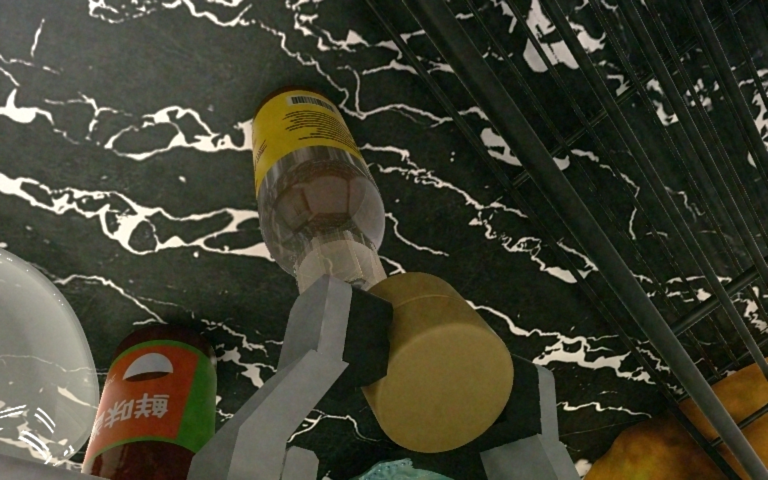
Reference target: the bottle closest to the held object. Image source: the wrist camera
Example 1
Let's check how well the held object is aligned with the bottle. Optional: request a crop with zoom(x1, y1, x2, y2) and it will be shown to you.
zoom(260, 150, 590, 480)
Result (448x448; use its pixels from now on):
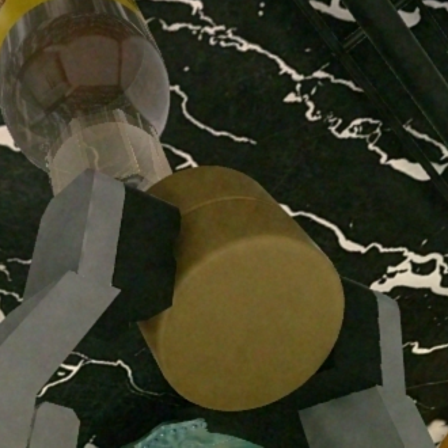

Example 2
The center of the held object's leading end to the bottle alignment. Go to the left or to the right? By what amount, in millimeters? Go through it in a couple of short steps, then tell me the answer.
Leading end at [197, 244], bottle at [122, 222]
Gap along the axis ≈ 13.7 mm
Pushed straight on, it lands at [179, 201]
Its miss has a component of 61.4 px to the right
Scale that way ≈ 5.46 px/mm
Offset = 61.4 / 5.46 = 11.2 mm
Answer: left, 11.2 mm

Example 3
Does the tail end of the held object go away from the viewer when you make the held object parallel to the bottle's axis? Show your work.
Leading end at [197, 244]
20 mm back along its center line: [239, 306]
If it were straight, that would be at [228, 323]
The difference has a component of 11.3 px toward the viewer
At about 5.0 px/mm, that's 11.3 / 5.0 = 2.3 mm
Its tail end leans asin(2.3 / 20) = 7° that way, so its leading end points away from the viewer
Answer: yes

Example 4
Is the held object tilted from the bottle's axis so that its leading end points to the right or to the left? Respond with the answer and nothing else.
left

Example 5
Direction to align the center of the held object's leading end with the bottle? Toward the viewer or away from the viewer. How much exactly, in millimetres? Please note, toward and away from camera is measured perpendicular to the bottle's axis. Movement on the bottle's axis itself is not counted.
away, 0.3 mm
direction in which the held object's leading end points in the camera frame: [-0.28, -0.33, 0.90]
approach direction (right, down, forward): [-0.20, -0.46, 0.86]
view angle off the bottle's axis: 36°
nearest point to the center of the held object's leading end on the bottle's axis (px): [134, 267]
